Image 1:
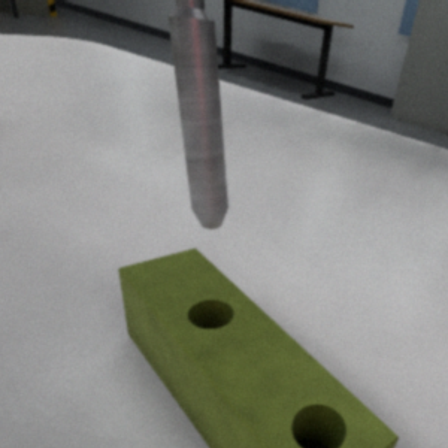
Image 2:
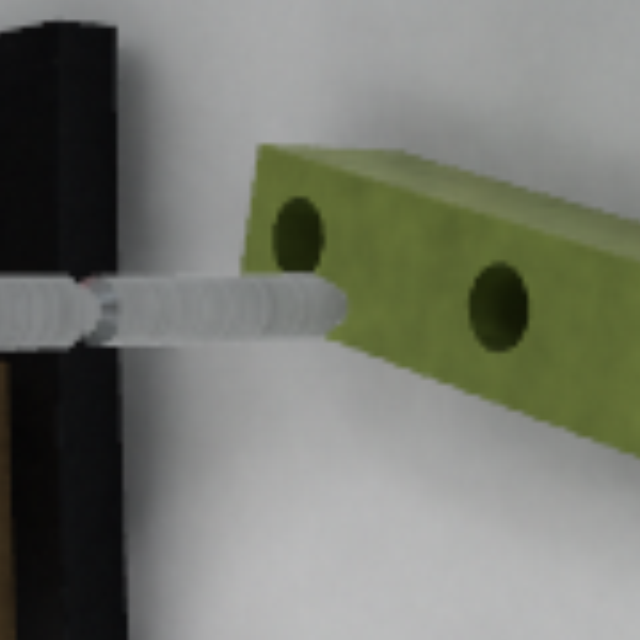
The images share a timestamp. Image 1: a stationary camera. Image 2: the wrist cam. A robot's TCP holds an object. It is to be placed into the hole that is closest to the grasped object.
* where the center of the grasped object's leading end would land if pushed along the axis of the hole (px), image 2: (497, 306)
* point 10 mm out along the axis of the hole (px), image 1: (211, 274)
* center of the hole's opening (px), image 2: (498, 307)
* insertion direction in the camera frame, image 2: [0.65, 0.02, 0.76]
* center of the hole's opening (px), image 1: (211, 313)
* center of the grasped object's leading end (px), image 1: (211, 226)
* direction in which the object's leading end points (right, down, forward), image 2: [0.53, 0.01, 0.85]
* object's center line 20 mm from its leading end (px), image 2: (184, 309)
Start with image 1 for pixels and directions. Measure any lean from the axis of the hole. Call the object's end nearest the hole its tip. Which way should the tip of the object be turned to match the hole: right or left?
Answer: Left
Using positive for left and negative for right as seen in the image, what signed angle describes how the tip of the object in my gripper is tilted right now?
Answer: -5.3°
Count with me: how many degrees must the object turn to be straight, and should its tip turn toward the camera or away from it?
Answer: 6.8 degrees, away from the camera.
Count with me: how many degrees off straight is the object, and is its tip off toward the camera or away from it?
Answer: 6.8 degrees, toward the camera.
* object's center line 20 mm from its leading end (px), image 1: (199, 102)
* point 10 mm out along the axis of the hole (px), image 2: (421, 307)
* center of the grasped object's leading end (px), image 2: (336, 306)
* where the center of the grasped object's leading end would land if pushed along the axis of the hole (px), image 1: (211, 314)
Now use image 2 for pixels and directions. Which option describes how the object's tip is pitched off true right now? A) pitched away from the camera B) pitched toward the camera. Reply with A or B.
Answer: A
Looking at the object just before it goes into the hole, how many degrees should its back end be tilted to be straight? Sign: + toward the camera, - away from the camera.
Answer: -8.6°
